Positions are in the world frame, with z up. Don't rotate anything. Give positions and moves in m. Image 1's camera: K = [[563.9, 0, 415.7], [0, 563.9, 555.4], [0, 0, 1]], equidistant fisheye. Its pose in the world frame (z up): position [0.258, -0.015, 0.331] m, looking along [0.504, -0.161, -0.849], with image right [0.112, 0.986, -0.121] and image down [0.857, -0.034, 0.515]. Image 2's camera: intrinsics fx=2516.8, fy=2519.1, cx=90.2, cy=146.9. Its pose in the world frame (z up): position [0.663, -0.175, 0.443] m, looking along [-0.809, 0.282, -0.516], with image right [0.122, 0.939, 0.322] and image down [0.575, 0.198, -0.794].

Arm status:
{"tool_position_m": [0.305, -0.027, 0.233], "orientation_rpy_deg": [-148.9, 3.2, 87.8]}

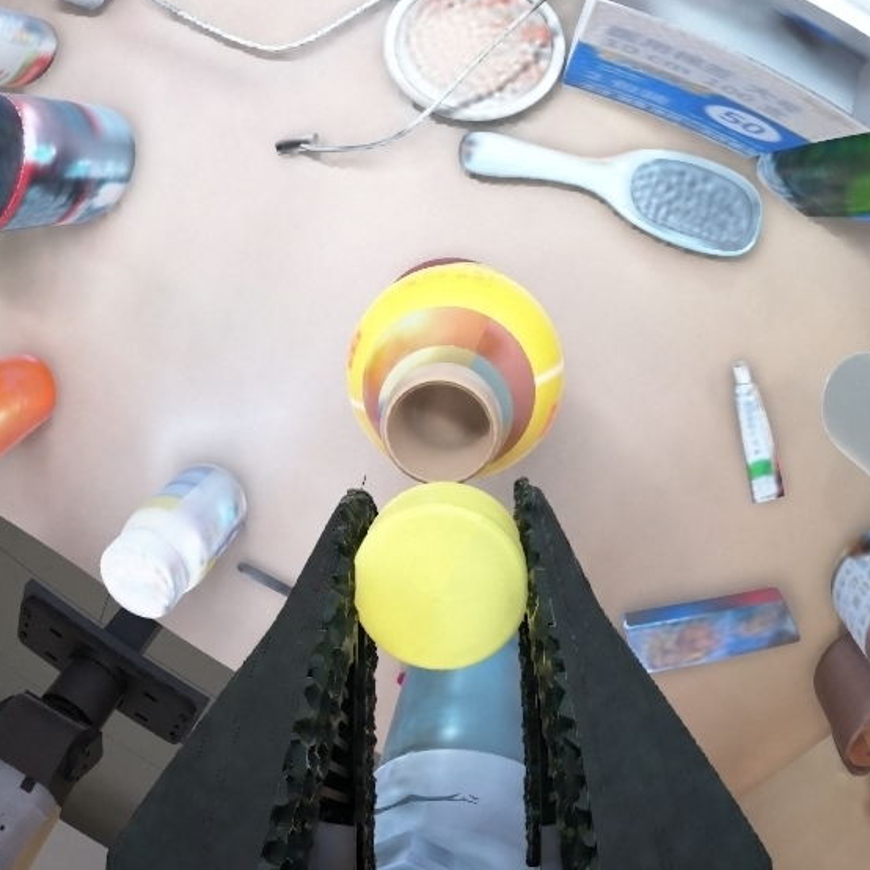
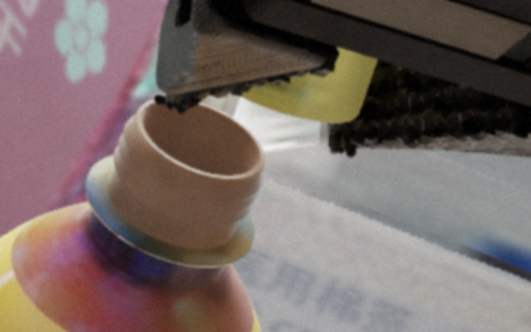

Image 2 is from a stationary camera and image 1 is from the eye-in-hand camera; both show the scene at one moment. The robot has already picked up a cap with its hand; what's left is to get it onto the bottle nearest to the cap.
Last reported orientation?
[-148.9, 3.2, 87.8]
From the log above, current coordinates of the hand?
[0.305, -0.027, 0.233]
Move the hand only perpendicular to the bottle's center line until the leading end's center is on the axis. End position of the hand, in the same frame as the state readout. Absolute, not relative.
[0.288, -0.028, 0.233]
